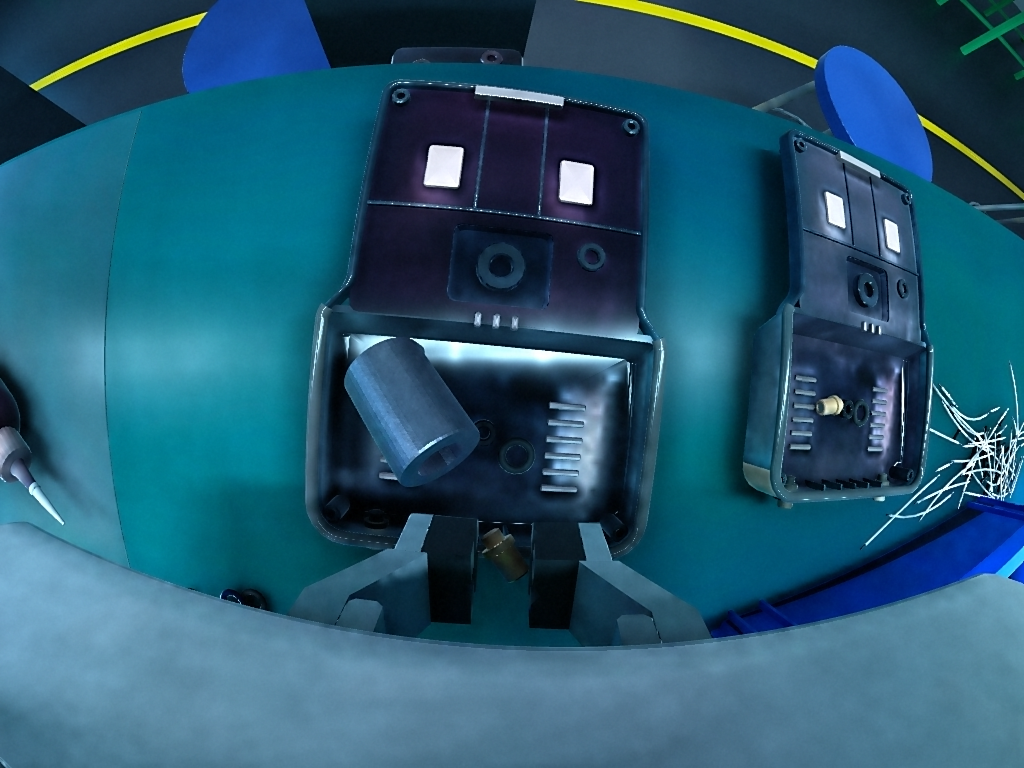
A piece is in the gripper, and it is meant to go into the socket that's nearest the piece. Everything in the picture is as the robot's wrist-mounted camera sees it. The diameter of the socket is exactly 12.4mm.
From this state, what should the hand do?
Swing the piece's back end 14 degrees nearer to the camera, pivoting on its leading end. Move the piece 2 mm nearer to the camera. Then push it straight in.
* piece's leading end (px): (488, 532)
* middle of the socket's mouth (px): (441, 459)
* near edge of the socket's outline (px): (435, 451)
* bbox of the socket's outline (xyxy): [418, 442, 463, 475]
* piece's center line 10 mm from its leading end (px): (513, 569)
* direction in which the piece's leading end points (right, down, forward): [-0.55, -0.82, 0.15]
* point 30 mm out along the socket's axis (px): (516, 568)
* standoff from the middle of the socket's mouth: 20 mm
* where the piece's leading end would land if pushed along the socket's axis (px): (441, 462)
